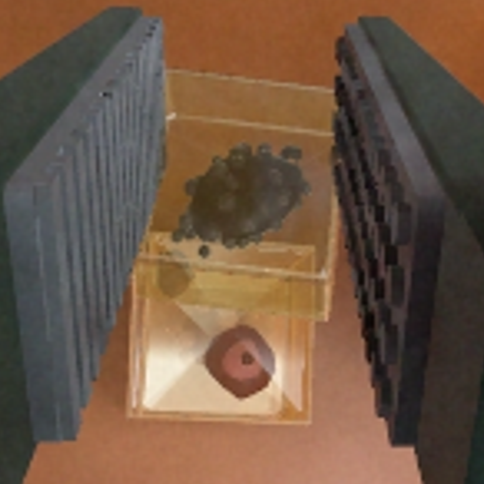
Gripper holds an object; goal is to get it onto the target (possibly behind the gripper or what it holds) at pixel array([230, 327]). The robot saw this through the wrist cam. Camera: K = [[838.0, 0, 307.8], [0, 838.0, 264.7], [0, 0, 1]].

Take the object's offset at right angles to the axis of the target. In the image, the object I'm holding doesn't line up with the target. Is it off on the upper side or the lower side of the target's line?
upper
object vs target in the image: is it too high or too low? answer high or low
high
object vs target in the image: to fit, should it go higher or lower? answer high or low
low
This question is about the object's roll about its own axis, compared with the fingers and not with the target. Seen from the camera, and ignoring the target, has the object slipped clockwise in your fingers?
Yes
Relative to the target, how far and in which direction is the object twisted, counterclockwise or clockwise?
It's twisted 6° clockwise.
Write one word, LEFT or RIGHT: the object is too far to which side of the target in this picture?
LEFT
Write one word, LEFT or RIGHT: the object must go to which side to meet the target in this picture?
RIGHT
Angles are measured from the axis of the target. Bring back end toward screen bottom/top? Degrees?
Toward screen bottom, 8°
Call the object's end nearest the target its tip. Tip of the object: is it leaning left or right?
Right.
